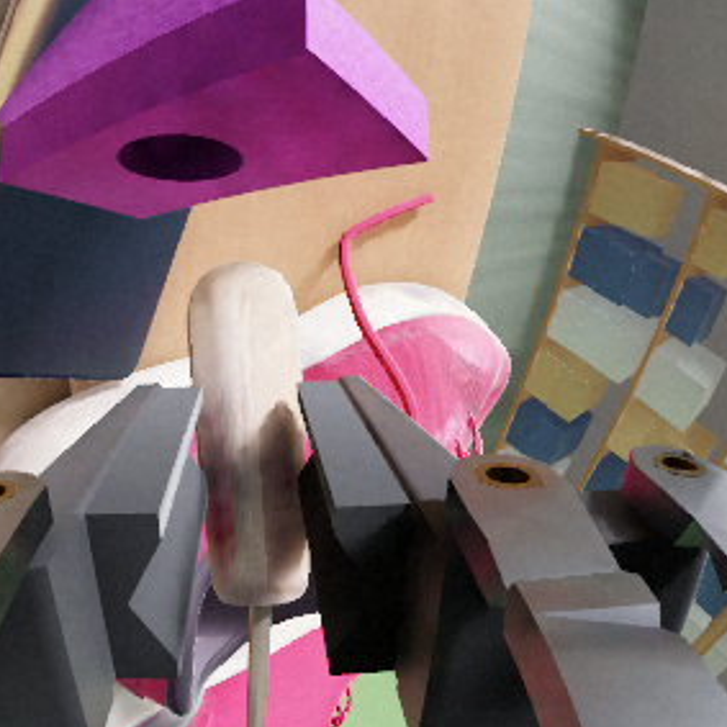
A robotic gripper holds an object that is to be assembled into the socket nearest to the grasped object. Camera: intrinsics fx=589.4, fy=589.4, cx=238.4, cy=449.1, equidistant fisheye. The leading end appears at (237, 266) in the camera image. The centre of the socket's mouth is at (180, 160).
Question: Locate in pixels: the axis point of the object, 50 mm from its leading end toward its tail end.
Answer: (255, 510)
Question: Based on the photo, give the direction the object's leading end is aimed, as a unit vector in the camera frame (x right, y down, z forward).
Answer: [-0.07, -1.00, -0.02]
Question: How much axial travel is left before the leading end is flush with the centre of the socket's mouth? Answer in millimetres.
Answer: 24.7 mm
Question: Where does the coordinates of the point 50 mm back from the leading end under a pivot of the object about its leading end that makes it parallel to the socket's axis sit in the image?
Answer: (229, 508)
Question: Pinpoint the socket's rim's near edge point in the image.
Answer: (177, 133)
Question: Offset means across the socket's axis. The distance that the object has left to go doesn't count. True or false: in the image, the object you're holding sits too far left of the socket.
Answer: False
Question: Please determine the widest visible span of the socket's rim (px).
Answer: 127 px
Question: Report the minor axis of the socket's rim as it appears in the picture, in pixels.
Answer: 47 px
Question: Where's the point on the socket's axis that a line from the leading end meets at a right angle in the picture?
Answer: (174, 267)
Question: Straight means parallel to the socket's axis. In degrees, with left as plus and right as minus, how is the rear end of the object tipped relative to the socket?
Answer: -6°
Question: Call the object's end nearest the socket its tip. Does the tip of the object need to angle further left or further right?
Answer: Further right
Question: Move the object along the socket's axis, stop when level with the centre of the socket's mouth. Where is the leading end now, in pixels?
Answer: (242, 156)
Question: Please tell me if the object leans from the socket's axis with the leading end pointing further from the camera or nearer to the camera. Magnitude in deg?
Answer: further, 5°
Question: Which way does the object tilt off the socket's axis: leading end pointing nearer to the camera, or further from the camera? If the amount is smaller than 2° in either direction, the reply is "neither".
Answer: further
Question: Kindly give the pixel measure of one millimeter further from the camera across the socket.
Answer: 1.7
